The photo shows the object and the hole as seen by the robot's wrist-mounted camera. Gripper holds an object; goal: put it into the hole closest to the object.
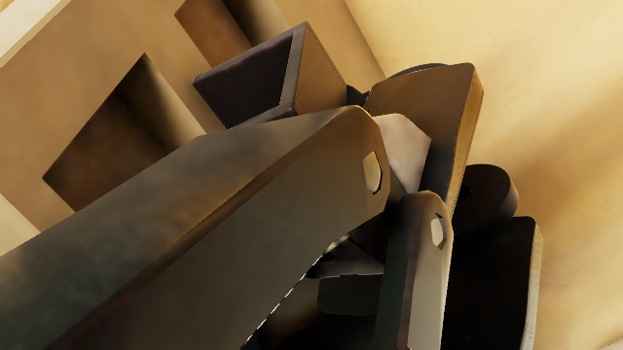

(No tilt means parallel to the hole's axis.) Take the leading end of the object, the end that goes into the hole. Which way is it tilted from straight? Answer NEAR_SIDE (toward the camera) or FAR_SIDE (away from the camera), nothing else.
NEAR_SIDE
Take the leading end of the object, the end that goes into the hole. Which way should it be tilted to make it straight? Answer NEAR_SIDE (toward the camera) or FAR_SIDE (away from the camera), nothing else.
FAR_SIDE
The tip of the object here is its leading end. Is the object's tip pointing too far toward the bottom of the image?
Yes
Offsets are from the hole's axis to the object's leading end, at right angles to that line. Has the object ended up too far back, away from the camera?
Yes
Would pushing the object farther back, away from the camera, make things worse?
Yes
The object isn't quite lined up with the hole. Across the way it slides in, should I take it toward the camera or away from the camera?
toward
